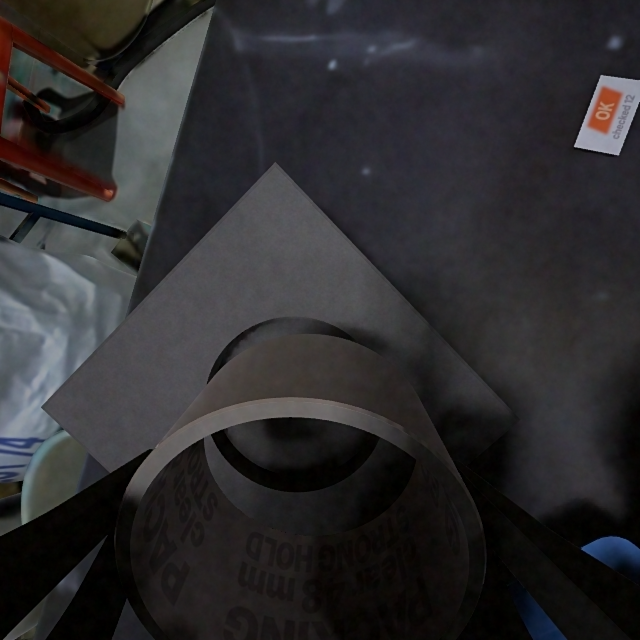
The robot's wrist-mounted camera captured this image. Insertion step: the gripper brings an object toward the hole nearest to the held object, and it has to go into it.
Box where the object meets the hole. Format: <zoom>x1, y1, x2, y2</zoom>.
<zoom>160, 230, 550, 620</zoom>
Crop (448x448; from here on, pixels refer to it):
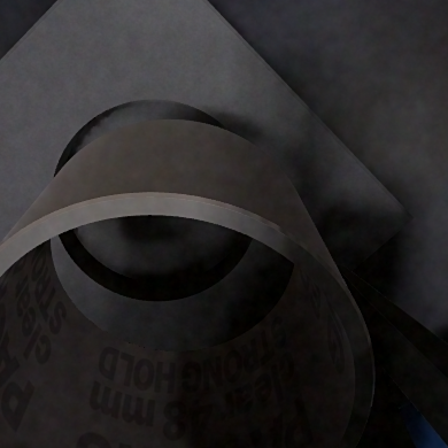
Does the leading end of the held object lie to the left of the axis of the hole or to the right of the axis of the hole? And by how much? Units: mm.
Right, 9.5 mm
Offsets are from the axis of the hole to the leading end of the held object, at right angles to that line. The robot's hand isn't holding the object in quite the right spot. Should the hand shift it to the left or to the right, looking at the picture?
It should shift it to the left.
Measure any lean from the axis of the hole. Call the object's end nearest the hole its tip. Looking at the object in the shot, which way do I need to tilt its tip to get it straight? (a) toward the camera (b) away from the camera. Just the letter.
b
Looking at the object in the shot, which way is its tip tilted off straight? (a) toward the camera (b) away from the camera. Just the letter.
a
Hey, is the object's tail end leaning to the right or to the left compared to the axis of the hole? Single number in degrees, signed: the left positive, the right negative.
-1
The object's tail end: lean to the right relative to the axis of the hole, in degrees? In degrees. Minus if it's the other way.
1
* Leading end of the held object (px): (172,249)
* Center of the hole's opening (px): (154,203)
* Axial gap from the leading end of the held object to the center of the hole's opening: 39.6 mm
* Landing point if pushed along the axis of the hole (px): (178,204)
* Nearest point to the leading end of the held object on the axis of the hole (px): (141,248)
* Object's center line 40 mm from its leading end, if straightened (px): (161,336)
